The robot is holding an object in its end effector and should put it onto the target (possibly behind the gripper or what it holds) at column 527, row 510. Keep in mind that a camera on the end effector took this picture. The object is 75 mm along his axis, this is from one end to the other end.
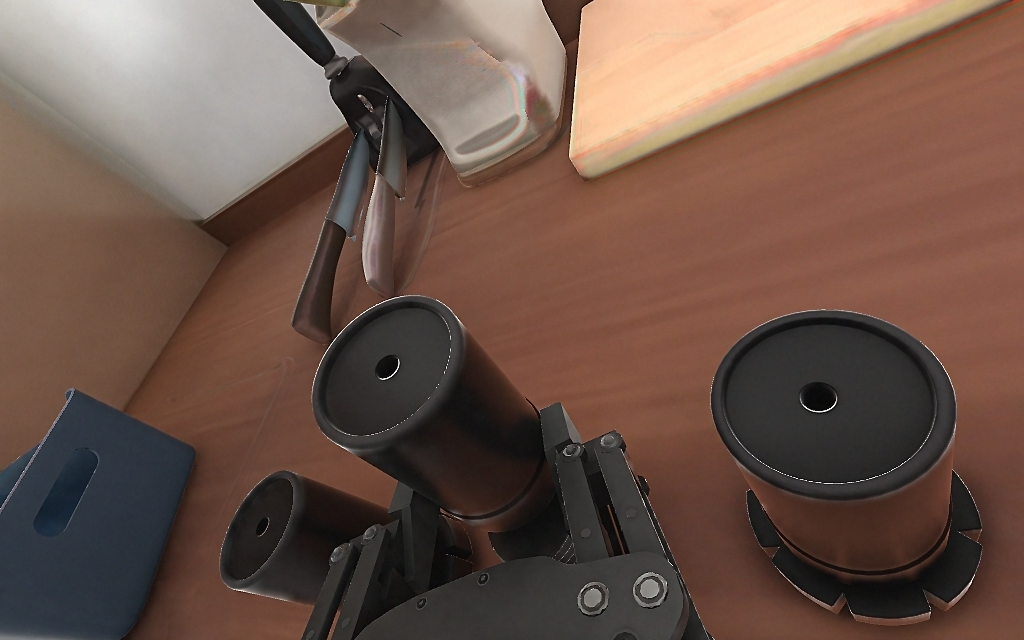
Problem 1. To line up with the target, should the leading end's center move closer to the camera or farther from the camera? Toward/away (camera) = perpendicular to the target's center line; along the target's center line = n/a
closer
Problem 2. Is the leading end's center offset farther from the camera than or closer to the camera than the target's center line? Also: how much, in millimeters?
farther, 9.9 mm
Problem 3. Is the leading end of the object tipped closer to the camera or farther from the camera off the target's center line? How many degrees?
farther, 12°
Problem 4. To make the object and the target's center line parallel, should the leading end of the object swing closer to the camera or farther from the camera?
closer
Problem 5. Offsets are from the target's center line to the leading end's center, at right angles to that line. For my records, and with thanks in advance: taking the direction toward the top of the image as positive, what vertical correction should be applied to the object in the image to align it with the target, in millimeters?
-8.6 mm
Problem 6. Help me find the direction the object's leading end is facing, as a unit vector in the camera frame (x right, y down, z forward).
[0.36, 0.55, 0.75]
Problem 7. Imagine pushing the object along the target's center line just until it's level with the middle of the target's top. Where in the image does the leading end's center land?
[519, 476]
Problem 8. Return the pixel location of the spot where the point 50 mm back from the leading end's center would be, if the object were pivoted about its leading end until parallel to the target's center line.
[404, 405]
